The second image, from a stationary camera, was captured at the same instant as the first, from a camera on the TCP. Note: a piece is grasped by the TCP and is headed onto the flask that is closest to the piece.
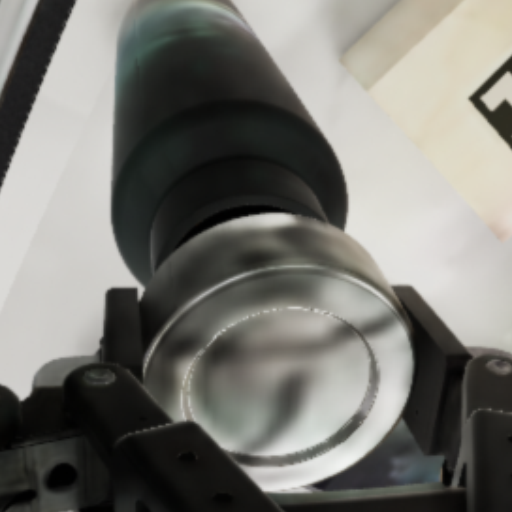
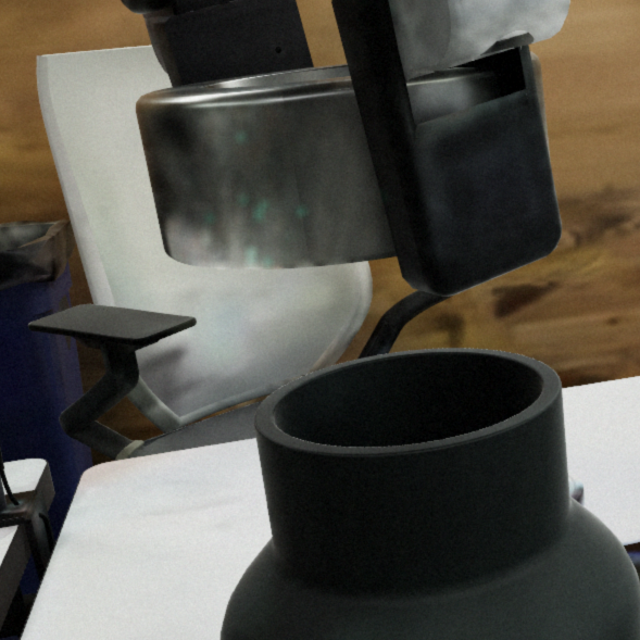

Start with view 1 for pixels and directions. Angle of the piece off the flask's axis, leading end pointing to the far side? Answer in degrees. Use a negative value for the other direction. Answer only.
+1.2
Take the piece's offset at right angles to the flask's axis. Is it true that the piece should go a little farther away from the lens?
Yes
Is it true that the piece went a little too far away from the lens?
No
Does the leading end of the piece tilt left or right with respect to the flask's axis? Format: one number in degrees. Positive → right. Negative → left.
-0.9
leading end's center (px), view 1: x=264, y=331
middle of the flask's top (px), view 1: x=250, y=282
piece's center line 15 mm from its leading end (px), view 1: x=276, y=372
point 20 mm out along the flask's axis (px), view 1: x=262, y=327
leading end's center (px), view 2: x=363, y=222
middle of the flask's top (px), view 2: x=409, y=393
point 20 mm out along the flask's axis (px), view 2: x=394, y=271
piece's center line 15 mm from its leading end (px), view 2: x=348, y=119
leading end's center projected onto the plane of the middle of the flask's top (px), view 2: x=386, y=403
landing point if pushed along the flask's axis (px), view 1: x=246, y=264
